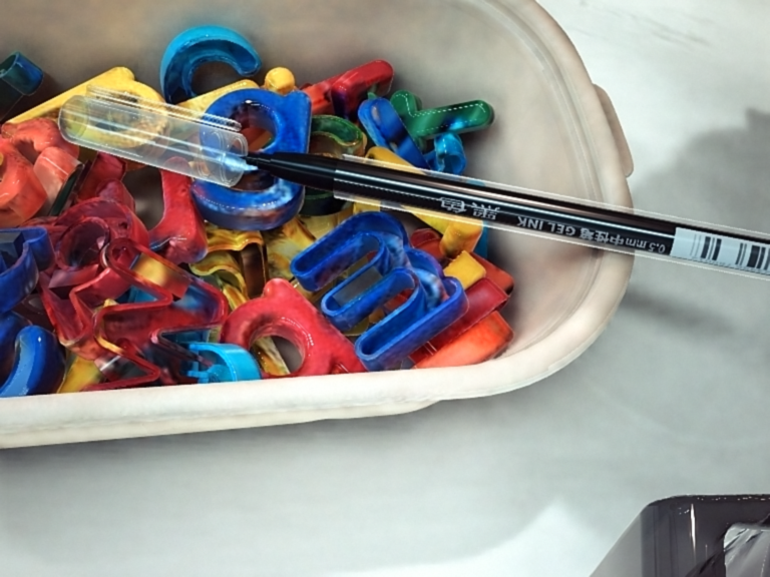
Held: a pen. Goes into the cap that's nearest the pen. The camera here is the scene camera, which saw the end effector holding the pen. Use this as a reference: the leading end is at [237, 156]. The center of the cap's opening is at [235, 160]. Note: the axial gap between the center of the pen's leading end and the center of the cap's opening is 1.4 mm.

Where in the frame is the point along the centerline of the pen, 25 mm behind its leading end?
[367, 181]

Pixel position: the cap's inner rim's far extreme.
[244, 162]

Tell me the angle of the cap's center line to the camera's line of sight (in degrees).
65°

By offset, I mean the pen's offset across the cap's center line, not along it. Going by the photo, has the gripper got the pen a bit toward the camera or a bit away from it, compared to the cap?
A bit toward the camera, 2.5 mm.

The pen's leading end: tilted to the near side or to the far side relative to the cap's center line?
Near side

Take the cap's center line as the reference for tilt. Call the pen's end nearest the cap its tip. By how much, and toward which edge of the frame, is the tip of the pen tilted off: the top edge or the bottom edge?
4° toward the bottom edge

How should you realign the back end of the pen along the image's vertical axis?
Tilt it down
